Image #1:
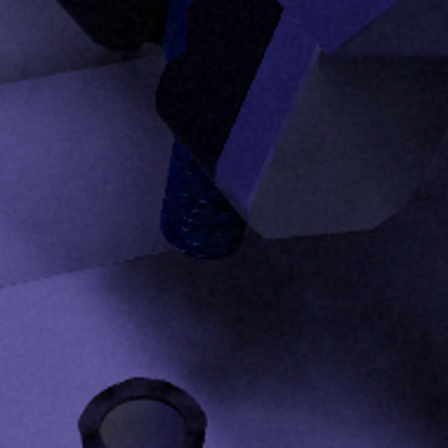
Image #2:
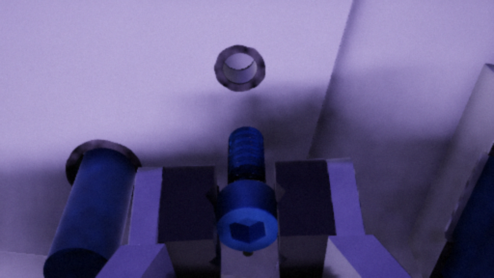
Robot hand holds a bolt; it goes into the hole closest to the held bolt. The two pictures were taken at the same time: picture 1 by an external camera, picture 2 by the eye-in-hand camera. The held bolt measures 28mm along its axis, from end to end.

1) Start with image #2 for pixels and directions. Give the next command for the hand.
Swing the bolt's back end 2° right and 7° toward the camera, pivoting on its leading end. Shift the bolt 6.7 mm toward the camera. Then push it straight in.
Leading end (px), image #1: (201, 233)
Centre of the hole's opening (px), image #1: (143, 427)
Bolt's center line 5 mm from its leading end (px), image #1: (209, 192)
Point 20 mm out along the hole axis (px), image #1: (139, 288)
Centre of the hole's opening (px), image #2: (239, 69)
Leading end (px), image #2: (245, 138)
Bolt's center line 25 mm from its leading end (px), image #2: (247, 219)
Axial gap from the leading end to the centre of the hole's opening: 23.7 mm
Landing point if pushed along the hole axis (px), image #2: (241, 92)
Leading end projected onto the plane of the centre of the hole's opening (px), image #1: (199, 401)
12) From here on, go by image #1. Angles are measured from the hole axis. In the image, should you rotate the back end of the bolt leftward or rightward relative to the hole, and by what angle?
Leftward, 8°
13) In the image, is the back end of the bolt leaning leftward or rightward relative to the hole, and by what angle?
Rightward, 8°
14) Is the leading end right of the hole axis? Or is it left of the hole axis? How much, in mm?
Right, 5.8 mm
